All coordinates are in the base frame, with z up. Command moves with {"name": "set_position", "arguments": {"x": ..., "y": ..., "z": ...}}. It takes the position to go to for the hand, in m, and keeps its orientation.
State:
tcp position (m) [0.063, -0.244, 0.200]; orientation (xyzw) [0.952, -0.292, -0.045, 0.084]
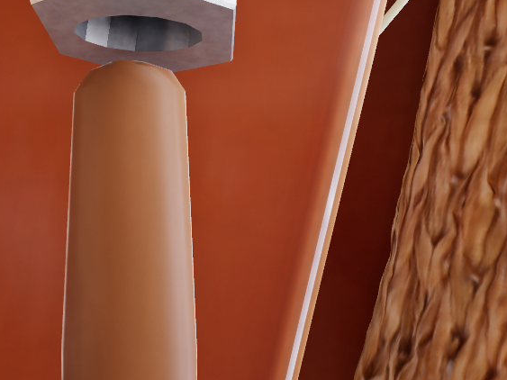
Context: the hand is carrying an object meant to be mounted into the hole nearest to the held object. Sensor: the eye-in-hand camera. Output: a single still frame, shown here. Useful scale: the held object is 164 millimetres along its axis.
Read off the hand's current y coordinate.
-0.244 m

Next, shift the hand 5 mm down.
{"name": "set_position", "arguments": {"x": 0.063, "y": -0.244, "z": 0.195}}
